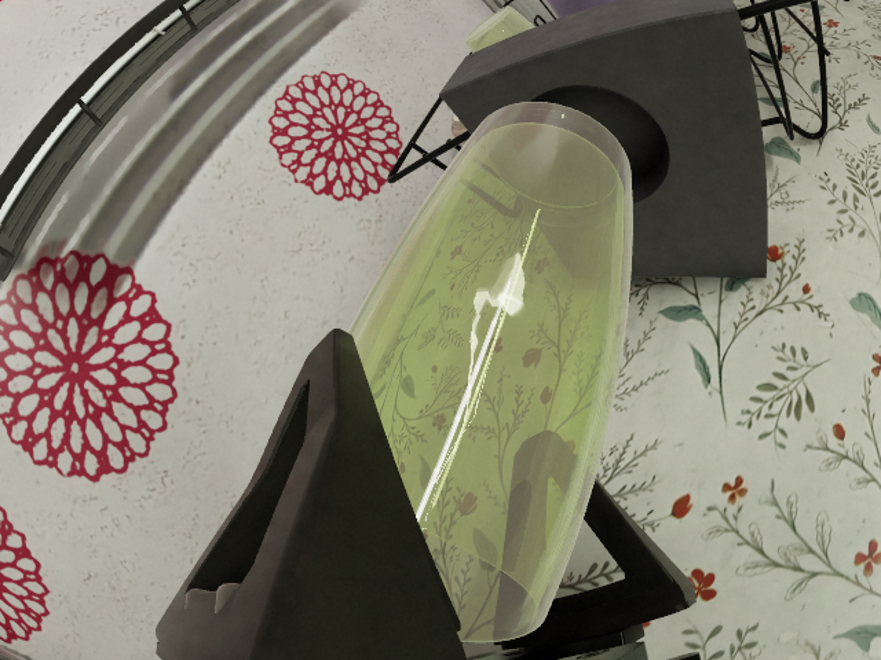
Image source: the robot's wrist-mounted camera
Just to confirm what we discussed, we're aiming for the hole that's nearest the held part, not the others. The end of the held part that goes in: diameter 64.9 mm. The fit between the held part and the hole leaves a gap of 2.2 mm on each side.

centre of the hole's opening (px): (590, 153)
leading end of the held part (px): (551, 162)
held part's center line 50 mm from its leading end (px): (515, 276)
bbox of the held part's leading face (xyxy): [475, 99, 630, 211]
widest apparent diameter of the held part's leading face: 159 px
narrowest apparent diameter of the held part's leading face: 105 px
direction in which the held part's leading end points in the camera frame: [0.35, -0.90, 0.24]
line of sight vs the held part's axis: 48°
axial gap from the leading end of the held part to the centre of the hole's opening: 25.4 mm
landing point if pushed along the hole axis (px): (562, 123)
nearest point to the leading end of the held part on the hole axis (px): (581, 193)
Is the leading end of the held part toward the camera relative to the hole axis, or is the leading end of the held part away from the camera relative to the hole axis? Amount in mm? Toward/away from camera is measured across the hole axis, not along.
toward, 12.1 mm
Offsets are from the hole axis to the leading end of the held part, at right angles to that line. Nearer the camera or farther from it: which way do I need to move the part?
Farther from it.
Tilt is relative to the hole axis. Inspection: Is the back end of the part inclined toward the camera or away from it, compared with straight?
The back end is inclined 4° away from the camera.
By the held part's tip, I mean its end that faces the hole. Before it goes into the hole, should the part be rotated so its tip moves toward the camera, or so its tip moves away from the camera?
It should be rotated so its tip moves away from the camera.
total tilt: 4°
